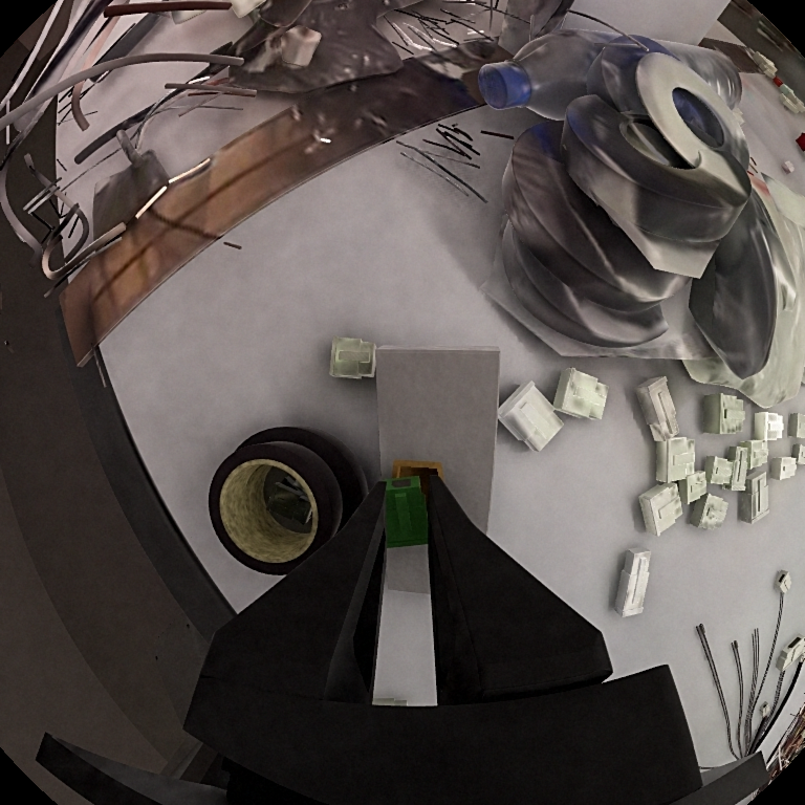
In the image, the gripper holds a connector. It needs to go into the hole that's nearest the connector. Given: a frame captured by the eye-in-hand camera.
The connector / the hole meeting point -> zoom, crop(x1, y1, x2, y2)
crop(360, 440, 480, 560)
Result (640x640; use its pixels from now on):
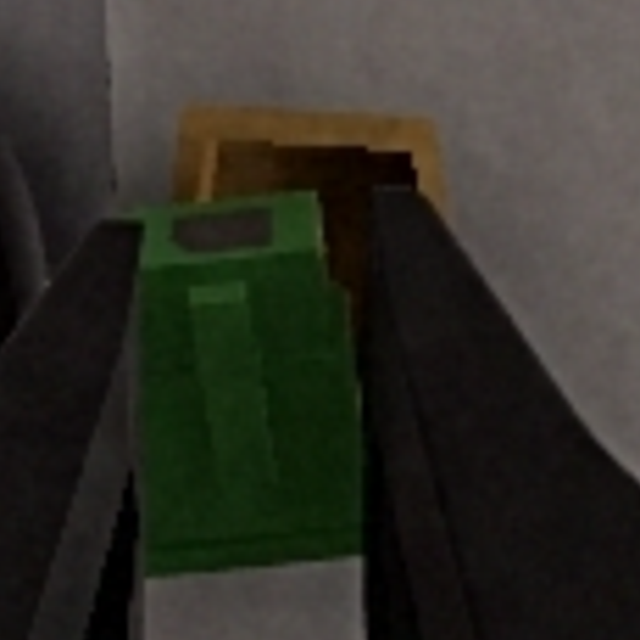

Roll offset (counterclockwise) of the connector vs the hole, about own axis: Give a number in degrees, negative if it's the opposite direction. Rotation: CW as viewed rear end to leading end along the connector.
+7

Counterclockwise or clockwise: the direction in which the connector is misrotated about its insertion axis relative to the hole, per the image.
counterclockwise

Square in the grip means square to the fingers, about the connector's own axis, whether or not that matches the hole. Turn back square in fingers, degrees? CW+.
+8°

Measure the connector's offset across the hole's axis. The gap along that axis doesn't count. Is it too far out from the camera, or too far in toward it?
Too far out from the camera, 3 mm.

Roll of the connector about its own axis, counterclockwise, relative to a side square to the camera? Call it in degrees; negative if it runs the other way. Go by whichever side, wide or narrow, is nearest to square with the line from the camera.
+9

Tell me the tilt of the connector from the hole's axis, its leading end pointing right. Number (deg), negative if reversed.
-9

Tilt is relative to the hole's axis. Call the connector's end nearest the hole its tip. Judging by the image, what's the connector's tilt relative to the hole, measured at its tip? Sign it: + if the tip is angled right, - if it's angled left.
-9°
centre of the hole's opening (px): [308, 301]
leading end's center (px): [240, 344]
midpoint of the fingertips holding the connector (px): [255, 283]
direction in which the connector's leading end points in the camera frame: [0.02, -0.26, 0.96]
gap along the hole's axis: 2 mm
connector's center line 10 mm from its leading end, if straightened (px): [207, 435]
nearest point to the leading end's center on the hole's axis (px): [302, 320]
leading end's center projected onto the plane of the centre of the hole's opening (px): [247, 325]
